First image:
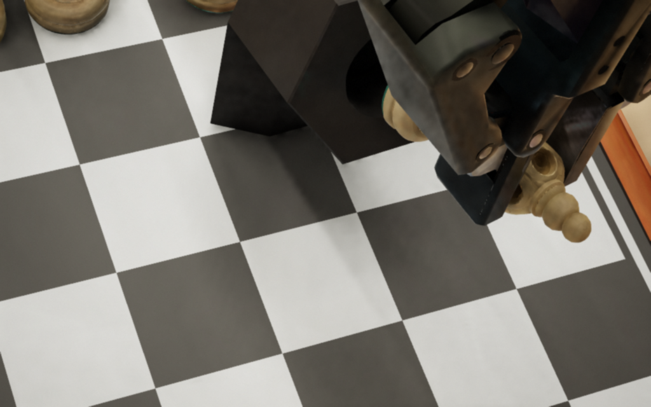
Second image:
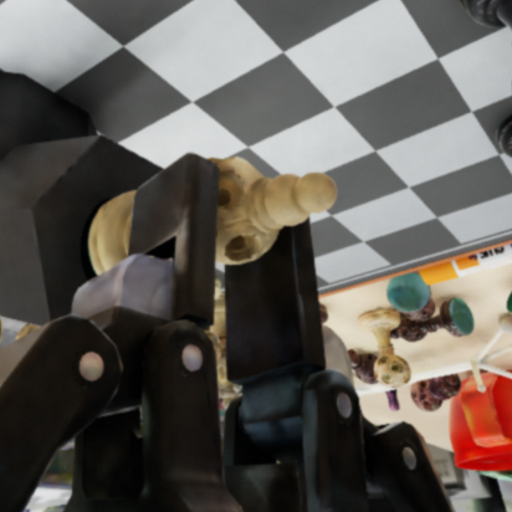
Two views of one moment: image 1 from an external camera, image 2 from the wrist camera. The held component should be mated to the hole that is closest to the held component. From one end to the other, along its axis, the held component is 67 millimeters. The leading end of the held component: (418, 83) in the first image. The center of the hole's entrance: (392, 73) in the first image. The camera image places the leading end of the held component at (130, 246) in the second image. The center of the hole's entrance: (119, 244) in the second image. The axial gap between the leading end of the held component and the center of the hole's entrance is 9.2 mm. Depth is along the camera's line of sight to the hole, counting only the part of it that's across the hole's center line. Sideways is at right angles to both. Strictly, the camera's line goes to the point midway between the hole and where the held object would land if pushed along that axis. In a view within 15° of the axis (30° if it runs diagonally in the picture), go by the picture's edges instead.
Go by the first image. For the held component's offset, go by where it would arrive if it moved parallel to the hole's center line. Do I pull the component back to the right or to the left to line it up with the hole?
left
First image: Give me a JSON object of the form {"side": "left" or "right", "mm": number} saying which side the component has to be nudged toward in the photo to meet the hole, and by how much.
{"side": "left", "mm": 3.8}
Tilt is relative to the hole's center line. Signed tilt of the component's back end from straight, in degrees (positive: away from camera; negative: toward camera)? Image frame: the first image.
+15°
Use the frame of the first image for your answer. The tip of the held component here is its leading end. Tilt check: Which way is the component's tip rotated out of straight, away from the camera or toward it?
The tip is rotated 15° toward the camera.
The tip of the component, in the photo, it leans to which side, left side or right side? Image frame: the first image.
left
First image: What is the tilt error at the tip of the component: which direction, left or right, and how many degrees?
Left, 6°
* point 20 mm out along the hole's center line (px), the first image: (424, 111)
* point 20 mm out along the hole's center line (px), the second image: (169, 247)
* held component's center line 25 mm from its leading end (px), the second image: (187, 228)
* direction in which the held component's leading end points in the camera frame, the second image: [-0.54, 0.24, 0.81]
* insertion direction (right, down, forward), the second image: [-0.68, 0.01, 0.73]
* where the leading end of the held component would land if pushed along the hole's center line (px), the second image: (108, 245)
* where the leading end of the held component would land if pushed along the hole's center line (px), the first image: (403, 65)
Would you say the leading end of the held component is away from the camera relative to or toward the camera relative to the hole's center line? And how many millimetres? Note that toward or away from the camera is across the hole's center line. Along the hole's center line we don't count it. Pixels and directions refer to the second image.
3.8 mm toward
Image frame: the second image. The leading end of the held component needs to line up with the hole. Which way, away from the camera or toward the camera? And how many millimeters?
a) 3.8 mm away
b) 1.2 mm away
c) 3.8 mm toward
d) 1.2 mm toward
a
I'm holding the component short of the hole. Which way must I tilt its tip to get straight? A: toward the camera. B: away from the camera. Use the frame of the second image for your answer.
A
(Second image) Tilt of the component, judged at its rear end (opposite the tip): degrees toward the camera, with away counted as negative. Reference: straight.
11°
